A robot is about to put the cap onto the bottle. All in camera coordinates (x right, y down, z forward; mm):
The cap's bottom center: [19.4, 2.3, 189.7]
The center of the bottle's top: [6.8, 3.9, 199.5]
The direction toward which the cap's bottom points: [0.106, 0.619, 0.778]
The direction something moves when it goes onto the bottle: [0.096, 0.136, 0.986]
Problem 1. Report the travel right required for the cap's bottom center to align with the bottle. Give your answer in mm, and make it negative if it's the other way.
-13.6

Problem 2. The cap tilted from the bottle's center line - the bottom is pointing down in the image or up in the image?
down

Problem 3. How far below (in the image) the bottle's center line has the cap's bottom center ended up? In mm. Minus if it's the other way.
-0.3

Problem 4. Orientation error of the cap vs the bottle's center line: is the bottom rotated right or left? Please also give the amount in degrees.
1° right
